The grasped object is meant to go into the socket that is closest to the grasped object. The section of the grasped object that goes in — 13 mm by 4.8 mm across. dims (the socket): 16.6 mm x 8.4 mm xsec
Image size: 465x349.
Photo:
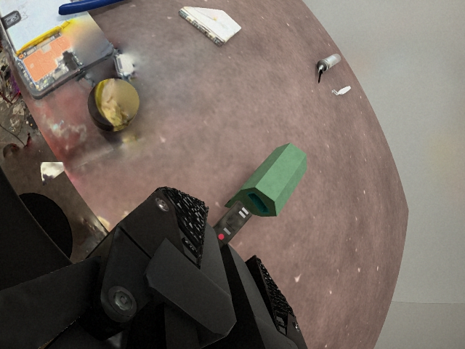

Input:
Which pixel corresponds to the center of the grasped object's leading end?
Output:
x=245, y=207
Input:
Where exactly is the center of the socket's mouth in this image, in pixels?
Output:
x=258, y=203
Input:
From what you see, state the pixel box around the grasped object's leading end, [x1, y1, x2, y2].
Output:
[237, 199, 252, 214]
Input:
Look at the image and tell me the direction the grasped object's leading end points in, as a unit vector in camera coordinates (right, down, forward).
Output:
[0.64, -0.65, 0.41]
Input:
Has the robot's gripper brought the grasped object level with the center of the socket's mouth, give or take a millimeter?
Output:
No
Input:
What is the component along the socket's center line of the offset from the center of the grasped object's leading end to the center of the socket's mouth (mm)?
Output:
10 mm
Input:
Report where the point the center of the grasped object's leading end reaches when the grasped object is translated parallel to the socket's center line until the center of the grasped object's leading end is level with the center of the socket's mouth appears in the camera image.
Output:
x=253, y=197
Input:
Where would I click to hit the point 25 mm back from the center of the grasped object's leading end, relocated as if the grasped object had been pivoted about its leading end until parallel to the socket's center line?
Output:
x=220, y=237
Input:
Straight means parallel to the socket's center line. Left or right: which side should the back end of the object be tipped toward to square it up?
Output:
Right
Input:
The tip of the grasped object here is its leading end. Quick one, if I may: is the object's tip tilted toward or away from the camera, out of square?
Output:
Toward
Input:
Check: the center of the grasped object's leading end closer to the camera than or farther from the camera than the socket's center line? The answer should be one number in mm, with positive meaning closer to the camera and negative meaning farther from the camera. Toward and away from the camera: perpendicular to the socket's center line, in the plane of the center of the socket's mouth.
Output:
2
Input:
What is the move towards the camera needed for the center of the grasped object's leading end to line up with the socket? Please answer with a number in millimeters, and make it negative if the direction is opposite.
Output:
-2
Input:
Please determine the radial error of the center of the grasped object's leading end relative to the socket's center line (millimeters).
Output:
5 mm
